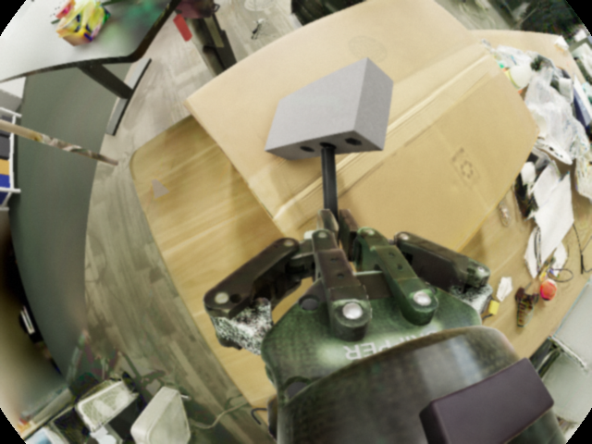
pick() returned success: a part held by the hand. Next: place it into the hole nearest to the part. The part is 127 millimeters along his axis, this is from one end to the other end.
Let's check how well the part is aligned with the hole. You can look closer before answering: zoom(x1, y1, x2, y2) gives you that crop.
zoom(260, 100, 360, 200)
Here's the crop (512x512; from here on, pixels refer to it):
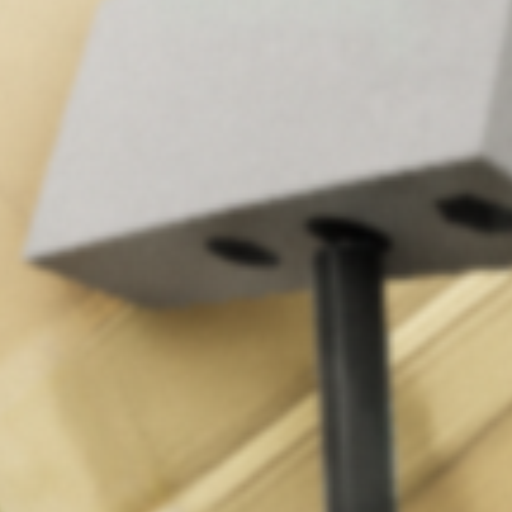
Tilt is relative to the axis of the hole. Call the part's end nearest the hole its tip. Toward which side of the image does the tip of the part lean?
Left
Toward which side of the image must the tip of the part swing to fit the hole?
Right
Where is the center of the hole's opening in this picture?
[348, 234]
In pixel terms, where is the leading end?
[345, 246]
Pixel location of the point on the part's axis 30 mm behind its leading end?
[358, 448]
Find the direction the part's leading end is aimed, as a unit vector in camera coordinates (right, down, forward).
[-0.04, -1.00, 0.00]
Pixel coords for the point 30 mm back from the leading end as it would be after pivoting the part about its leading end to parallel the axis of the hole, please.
[298, 441]
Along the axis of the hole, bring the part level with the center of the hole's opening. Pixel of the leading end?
[347, 239]
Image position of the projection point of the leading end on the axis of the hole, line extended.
[346, 242]
